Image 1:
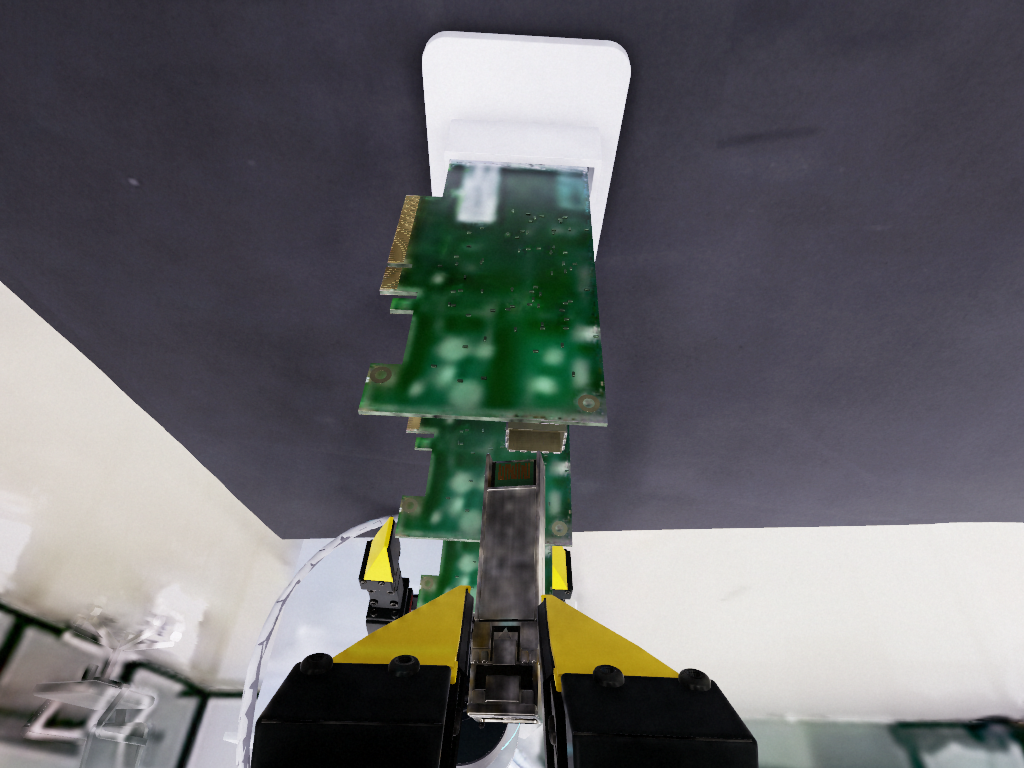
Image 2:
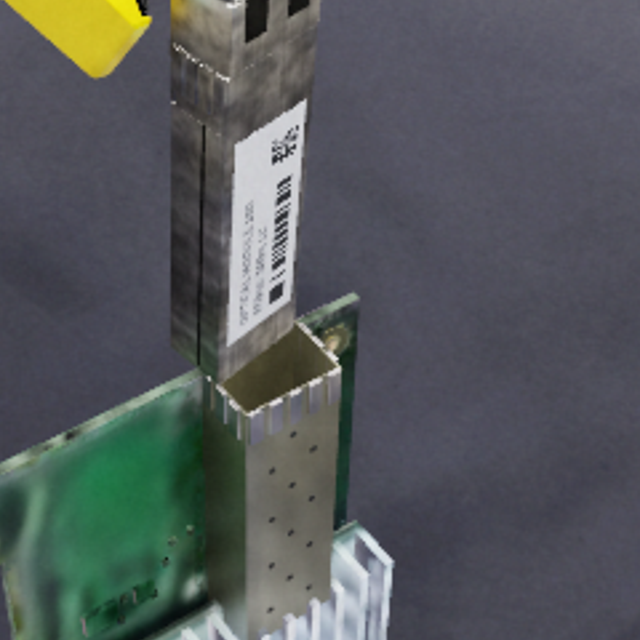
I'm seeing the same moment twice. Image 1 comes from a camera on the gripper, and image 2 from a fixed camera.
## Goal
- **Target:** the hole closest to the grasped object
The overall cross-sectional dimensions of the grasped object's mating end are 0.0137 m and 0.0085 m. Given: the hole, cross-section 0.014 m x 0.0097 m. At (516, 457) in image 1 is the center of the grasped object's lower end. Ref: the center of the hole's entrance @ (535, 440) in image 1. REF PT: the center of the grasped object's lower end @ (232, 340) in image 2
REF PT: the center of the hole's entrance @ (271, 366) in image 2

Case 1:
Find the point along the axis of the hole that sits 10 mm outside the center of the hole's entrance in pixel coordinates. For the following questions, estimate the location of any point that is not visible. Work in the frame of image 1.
(535, 474)
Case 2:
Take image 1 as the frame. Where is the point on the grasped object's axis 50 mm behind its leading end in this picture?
(507, 680)
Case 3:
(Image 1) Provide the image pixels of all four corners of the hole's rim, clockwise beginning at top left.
(509, 428), (564, 431), (560, 452), (508, 449)
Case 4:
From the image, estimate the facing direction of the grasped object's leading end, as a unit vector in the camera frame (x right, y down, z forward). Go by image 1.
[0.04, -0.81, 0.58]
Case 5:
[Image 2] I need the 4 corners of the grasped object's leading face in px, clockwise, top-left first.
(167, 351), (246, 293), (295, 329), (217, 389)
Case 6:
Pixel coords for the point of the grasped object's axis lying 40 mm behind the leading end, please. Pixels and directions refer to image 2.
(243, 89)
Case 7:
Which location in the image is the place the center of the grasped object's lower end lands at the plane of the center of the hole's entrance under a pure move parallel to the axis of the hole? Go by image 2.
(232, 375)
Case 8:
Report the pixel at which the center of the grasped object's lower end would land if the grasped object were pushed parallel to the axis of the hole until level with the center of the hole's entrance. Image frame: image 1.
(517, 436)
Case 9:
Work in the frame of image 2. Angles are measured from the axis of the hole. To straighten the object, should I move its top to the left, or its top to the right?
Top to the left
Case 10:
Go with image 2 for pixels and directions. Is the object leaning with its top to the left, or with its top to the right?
Top to the right
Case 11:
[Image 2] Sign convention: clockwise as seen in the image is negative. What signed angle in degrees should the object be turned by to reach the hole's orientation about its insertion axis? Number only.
-12
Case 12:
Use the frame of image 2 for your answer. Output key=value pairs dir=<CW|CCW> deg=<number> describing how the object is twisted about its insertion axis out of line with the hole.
dir=CCW deg=12
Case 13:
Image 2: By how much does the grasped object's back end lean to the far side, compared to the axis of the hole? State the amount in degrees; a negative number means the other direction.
-3
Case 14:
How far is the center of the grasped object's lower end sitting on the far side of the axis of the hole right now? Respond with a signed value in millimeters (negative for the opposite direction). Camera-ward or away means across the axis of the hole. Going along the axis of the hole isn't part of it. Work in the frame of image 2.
-1.5
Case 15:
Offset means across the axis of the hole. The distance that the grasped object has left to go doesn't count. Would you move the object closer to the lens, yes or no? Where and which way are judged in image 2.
No
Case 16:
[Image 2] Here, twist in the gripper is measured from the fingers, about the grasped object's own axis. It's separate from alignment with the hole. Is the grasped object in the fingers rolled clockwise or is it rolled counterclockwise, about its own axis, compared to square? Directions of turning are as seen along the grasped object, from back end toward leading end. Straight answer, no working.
Counterclockwise
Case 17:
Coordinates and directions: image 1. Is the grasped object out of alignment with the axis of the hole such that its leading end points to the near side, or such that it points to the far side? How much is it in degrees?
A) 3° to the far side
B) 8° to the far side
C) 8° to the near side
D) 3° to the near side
D
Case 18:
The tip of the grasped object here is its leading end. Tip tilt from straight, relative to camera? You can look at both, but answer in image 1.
3° toward the camera.
